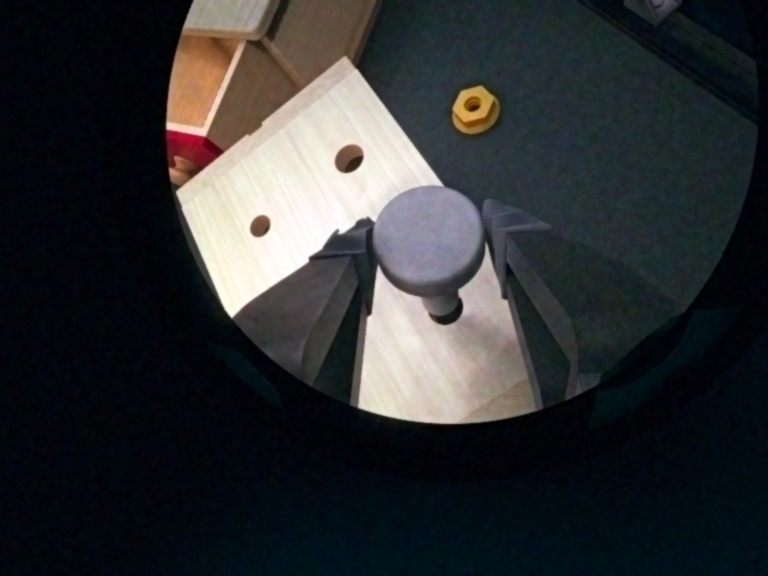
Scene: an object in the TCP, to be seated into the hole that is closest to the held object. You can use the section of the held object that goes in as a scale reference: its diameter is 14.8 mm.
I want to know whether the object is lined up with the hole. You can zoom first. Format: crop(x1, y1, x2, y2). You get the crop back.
crop(370, 190, 540, 360)
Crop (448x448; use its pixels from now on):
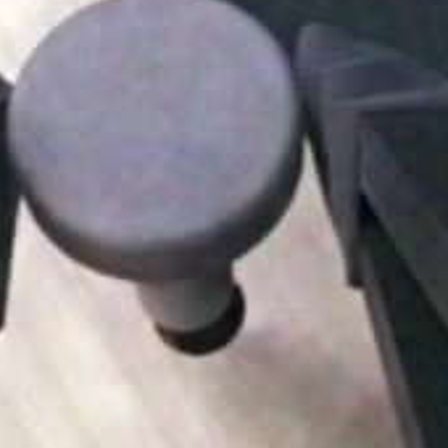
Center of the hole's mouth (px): x=198, y=308
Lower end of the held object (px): x=184, y=286
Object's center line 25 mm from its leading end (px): x=171, y=218
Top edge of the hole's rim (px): x=196, y=262
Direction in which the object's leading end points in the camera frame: [0.17, 0.38, 0.91]
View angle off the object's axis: 21°
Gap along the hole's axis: 19.1 mm
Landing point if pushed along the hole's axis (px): x=214, y=314
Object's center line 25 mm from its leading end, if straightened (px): x=137, y=242
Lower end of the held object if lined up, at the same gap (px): x=167, y=280
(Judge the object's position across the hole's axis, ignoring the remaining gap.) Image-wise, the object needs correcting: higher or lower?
Higher
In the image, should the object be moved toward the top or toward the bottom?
Top
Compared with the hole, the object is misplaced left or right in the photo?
Right
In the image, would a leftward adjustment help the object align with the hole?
Yes
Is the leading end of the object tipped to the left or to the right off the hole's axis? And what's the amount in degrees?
11° left
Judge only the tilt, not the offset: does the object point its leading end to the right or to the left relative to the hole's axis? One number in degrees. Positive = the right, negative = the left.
-11
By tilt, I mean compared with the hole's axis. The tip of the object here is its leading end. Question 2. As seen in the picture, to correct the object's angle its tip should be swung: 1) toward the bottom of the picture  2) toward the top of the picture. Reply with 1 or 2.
2
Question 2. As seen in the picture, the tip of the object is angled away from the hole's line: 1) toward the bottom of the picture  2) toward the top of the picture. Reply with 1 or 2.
1
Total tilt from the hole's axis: 13°
